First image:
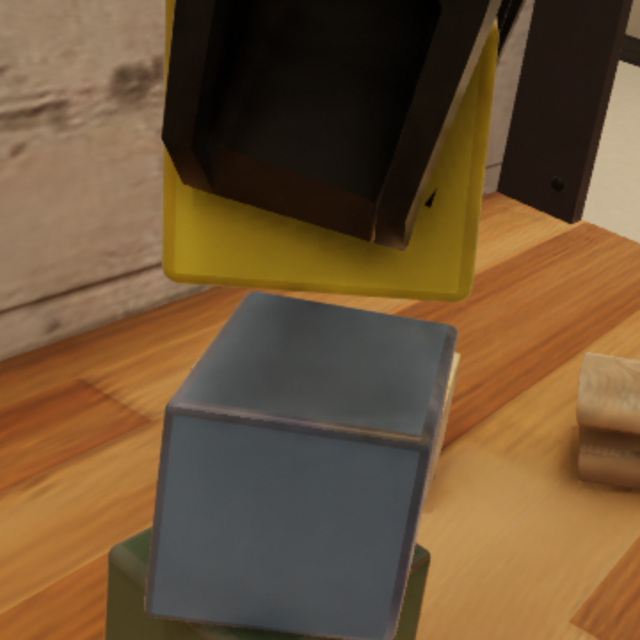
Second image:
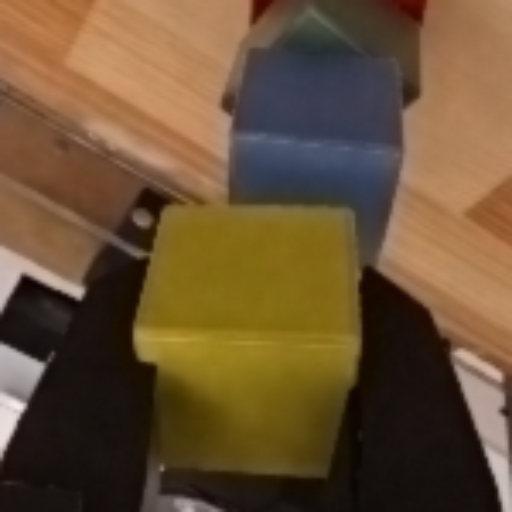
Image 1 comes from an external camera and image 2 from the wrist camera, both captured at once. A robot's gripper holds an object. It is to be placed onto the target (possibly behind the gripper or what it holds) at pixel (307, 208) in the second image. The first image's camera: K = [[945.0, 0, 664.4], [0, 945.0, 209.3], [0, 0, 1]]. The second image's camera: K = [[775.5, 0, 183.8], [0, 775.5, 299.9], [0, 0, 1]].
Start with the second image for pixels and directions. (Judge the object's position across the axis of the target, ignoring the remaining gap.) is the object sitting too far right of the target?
no

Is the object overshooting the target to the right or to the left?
left

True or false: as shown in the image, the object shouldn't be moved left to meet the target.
True

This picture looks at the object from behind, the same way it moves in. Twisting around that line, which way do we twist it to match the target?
Clockwise.

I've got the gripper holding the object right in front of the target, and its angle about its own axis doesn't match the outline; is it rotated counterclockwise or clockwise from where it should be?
It's rotated 4° counterclockwise from where it should be.

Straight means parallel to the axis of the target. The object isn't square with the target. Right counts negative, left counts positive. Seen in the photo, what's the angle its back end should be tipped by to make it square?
4°

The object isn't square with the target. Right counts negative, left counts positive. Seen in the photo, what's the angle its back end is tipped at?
-4°

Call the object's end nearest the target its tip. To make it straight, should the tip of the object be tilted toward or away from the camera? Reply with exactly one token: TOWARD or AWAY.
TOWARD
